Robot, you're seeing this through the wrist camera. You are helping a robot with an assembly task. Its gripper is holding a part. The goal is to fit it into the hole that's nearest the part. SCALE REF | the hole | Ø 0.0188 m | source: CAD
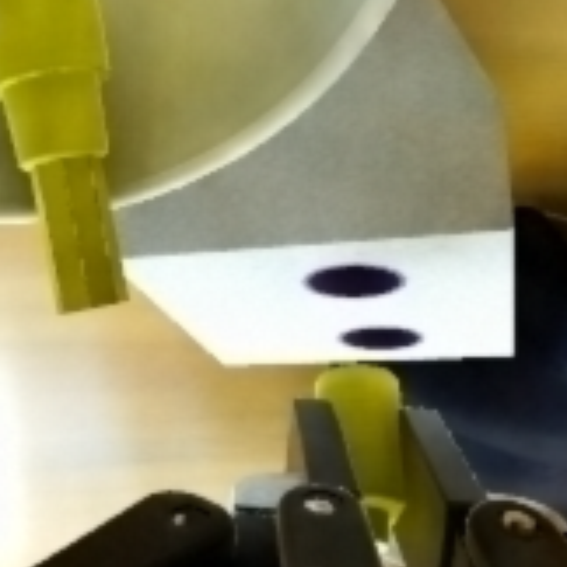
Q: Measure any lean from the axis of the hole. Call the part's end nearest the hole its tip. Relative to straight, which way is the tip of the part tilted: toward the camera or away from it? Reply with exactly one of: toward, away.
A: away
